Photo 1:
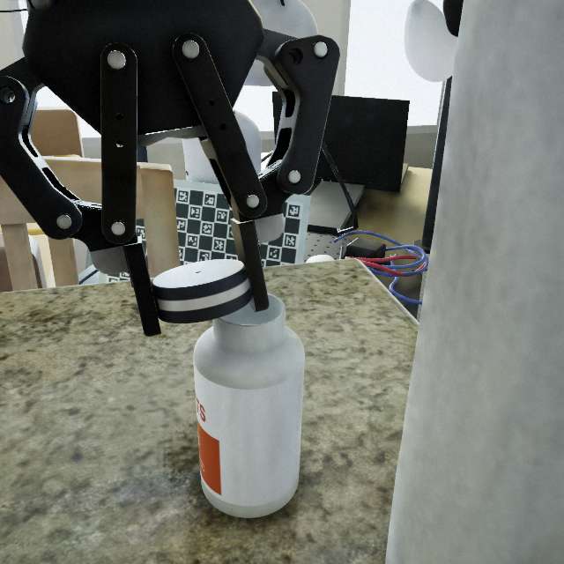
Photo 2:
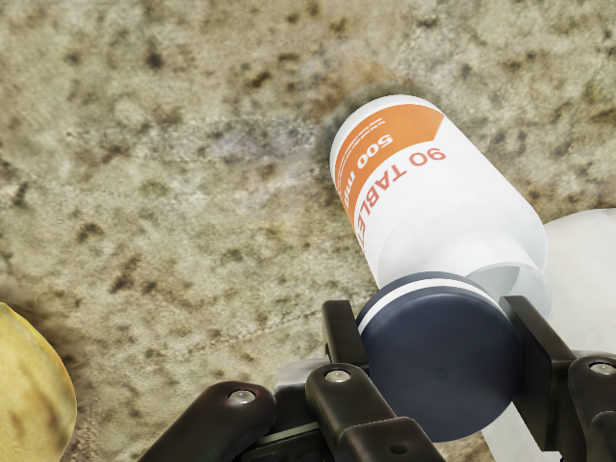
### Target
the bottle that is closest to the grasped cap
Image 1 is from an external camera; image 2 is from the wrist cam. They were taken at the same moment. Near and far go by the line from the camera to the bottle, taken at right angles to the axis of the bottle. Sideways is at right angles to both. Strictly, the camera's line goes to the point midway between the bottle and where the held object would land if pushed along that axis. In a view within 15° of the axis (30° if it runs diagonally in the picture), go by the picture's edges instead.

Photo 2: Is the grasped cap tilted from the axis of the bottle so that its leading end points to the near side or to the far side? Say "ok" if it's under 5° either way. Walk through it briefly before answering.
If it were straight, the grasped cap would be seen about 44° from end-on
It's seen about 30° from end-on
Its back end leans 44 - 30 = 14° to the near side, so its leading end points to the far side
Answer: Far side
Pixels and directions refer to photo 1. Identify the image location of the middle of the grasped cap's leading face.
(205, 305)
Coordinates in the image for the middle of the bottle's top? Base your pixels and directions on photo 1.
(249, 307)
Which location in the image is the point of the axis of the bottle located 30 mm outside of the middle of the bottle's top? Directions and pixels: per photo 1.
(248, 243)
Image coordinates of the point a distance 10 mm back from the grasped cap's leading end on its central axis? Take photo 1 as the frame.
(200, 282)
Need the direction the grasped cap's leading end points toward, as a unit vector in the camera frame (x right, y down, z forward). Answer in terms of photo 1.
[0.15, 0.94, 0.29]
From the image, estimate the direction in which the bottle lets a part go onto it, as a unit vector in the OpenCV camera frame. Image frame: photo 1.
[-0.02, 0.89, 0.46]
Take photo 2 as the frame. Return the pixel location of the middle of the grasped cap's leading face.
(427, 343)
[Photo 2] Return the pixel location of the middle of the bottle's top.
(494, 312)
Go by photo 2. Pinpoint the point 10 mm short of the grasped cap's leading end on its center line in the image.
(436, 363)
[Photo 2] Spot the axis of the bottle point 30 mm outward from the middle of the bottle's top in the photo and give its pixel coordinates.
(548, 394)
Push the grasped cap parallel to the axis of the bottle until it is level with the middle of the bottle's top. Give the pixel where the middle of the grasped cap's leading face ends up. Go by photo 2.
(421, 330)
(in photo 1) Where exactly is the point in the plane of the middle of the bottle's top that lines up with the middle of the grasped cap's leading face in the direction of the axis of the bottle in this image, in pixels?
(205, 316)
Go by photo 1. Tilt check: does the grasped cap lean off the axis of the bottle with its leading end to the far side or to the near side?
Near side
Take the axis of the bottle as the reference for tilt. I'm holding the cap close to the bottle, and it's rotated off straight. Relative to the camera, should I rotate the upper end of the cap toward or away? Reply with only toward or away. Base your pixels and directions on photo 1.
toward
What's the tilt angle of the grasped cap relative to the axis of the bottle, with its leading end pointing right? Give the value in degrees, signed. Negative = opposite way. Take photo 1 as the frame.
9
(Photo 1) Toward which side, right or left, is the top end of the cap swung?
left
